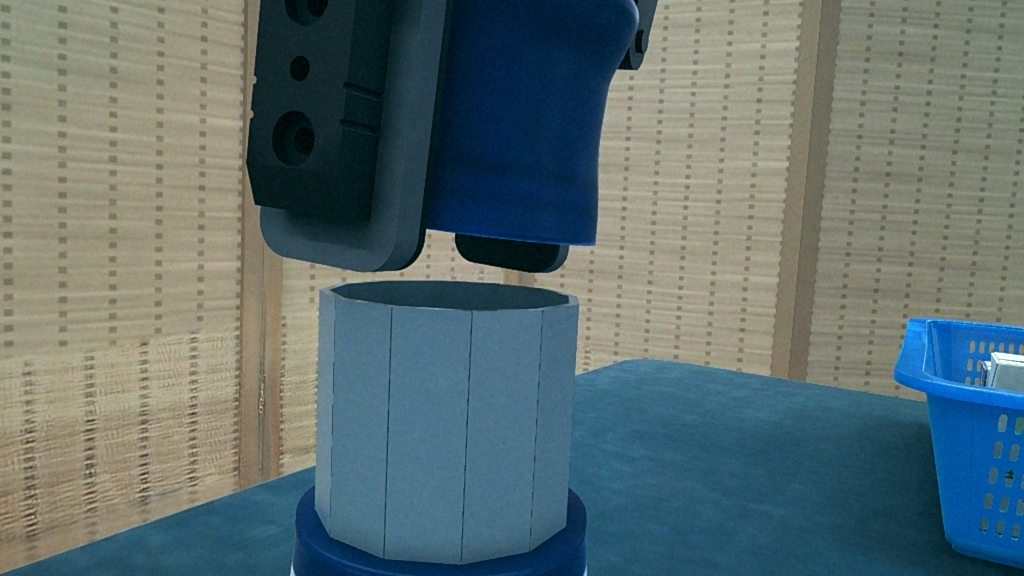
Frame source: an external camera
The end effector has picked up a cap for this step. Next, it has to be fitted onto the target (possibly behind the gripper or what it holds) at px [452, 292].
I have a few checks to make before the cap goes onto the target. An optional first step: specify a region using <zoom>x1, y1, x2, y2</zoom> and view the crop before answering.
<zoom>250, 0, 680, 430</zoom>
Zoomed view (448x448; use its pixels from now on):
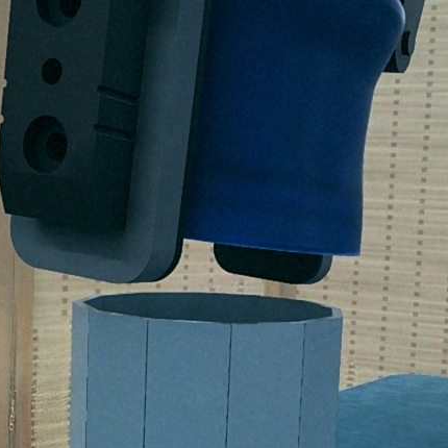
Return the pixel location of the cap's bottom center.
x=211, y=233
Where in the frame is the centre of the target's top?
x=211, y=305
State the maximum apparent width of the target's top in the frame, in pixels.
268 px
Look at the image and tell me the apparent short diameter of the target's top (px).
31 px
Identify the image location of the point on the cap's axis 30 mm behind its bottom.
x=235, y=37
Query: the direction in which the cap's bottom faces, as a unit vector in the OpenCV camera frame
[-0.13, 0.98, 0.12]
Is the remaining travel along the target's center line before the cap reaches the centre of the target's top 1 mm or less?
no
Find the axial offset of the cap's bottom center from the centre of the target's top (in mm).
11 mm
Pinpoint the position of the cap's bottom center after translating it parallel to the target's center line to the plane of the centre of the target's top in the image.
x=208, y=301
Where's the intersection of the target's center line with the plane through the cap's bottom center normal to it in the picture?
x=214, y=234
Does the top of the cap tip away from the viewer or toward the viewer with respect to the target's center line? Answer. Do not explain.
toward
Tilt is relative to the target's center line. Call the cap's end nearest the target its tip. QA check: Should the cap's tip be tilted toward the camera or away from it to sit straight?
The tip should be tilted 2° toward the camera.
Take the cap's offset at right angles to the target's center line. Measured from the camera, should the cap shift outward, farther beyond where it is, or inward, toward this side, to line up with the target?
Inward
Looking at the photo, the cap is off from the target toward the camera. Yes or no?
No
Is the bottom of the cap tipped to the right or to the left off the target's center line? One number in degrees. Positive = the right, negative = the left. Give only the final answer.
-5
